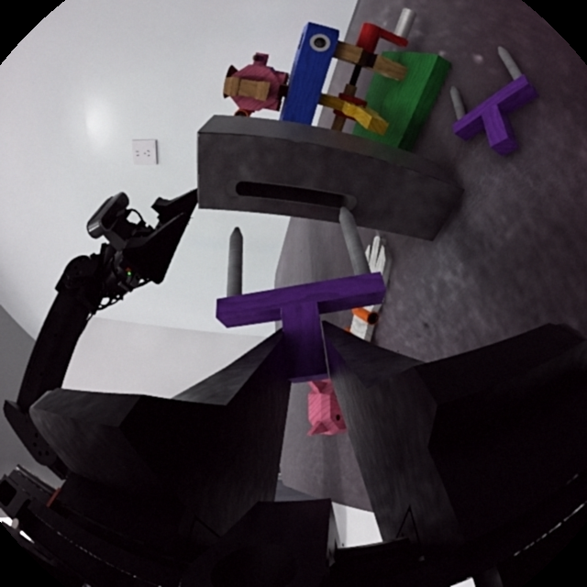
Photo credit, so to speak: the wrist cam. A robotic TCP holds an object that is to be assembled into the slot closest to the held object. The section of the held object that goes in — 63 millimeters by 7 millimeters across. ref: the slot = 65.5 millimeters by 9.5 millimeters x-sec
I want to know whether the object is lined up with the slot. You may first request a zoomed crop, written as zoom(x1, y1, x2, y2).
zoom(120, 110, 420, 410)
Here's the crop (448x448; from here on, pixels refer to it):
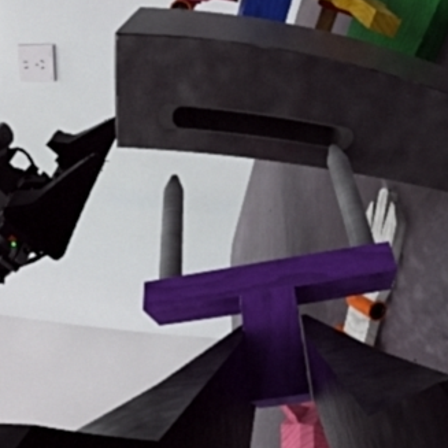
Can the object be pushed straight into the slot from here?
Not yet. Tilt the object's rear end 9° toward the viewer, pivoting on its leading end. Roll it 21° clockwise, as seen from its rear end. Shift the object 3.5 mm to the right and 2.5 mm toward the viewer. Then guide it straight in.
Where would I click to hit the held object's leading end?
[252, 160]
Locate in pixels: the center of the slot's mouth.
[259, 125]
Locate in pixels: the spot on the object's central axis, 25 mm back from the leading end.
[259, 217]
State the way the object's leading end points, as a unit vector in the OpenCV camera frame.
[-0.10, -0.87, 0.48]
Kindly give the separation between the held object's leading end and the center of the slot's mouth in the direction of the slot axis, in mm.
19.2 mm
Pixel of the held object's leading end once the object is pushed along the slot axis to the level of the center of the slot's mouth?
[250, 132]
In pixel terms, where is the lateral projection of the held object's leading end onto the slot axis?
[262, 153]
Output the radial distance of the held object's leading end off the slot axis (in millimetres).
4.3 mm
